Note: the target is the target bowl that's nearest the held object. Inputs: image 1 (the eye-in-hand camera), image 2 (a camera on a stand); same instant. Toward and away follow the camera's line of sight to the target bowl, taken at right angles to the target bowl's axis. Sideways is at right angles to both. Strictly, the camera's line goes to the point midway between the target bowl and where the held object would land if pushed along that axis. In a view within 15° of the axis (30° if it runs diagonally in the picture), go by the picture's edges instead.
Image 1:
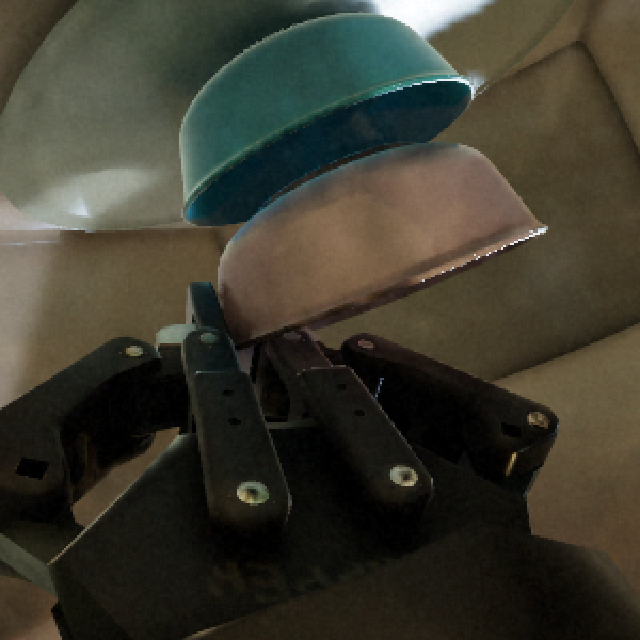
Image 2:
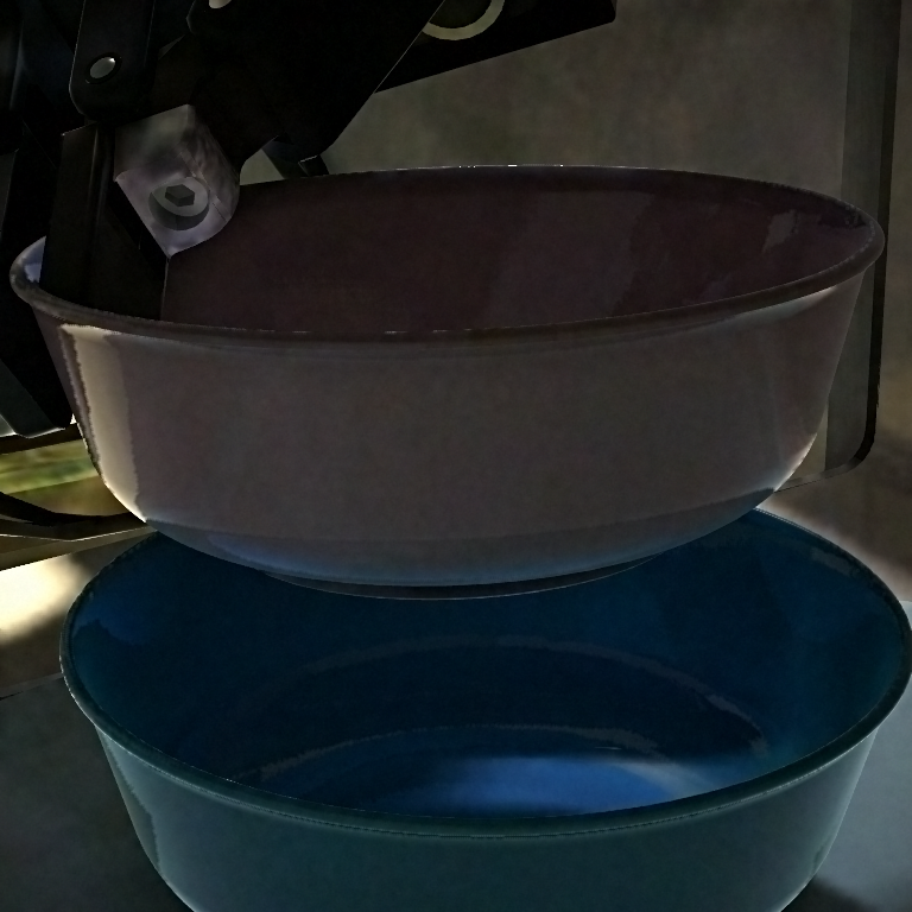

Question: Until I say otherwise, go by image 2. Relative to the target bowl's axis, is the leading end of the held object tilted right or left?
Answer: right
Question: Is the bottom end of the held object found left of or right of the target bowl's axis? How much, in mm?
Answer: left, 4 mm
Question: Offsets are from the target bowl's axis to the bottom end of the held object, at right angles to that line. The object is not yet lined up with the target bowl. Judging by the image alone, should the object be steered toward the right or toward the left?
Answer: Toward the right
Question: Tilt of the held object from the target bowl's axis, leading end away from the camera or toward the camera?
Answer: toward
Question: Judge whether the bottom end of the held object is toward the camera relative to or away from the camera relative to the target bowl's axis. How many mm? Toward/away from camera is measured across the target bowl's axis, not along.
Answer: away, 8 mm
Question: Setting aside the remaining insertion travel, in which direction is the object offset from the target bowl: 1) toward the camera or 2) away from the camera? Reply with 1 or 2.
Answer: 2
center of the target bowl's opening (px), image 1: (333, 163)
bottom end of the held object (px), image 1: (341, 187)
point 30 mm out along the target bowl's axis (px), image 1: (366, 240)
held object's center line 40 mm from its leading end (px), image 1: (384, 299)
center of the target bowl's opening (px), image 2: (484, 617)
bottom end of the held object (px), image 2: (458, 522)
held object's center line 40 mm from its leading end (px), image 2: (446, 239)
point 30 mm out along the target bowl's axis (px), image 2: (485, 411)
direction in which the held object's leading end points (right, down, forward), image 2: [0.04, 0.96, 0.28]
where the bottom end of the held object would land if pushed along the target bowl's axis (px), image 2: (458, 594)
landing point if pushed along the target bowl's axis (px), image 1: (328, 159)
